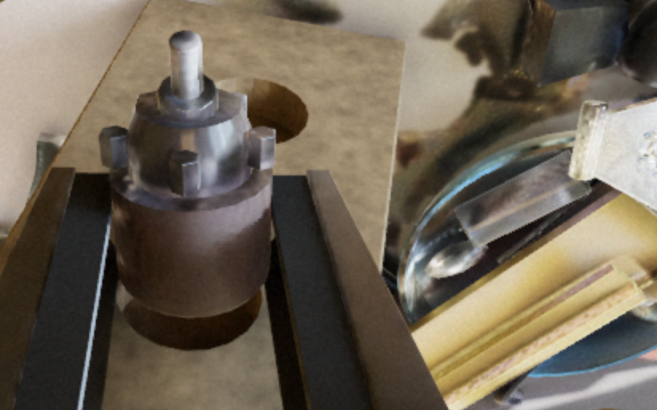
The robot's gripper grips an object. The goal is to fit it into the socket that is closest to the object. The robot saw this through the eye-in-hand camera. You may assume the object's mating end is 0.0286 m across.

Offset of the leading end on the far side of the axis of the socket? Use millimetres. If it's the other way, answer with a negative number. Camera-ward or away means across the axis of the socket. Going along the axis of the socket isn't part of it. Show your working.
Leading end at [194, 276], socket at [189, 292]
Gap along the axis ≈ 8.3 mm
Pushed straight in, it lands at [192, 304]
Its miss has a component of 11.6 px closer to the camera
Scale that way ≈ 3.75 px/mm
Offset = 11.6 / 3.75 = 3.1 mm
Answer: -3.1
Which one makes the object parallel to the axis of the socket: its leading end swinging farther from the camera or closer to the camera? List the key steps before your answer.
If it were straight, the object would be seen about 43° from end-on
It's seen about 55° from end-on
Its back end leans 55 - 43 = 12° farther from the camera, so its leading end points closer to the camera
Answer: farther
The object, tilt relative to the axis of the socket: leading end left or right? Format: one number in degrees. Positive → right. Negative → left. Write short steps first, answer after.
Leading end at [194, 276]
30 mm back along its center line: [189, 134]
If it were straight, that would be at [203, 154]
The difference has a component of 16.1 px left
At about 5.92 px/mm, that's 16.1 / 5.92 = 2.7 mm
Its back end leans asin(2.7 / 30) = 5° that way, so its leading end points right
Answer: 5
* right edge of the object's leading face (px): [266, 276]
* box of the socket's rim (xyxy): [116, 241, 261, 350]
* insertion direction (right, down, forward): [-0.09, 0.69, 0.72]
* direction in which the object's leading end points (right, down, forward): [0.00, 0.83, 0.56]
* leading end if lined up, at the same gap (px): [191, 264]
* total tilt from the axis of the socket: 13°
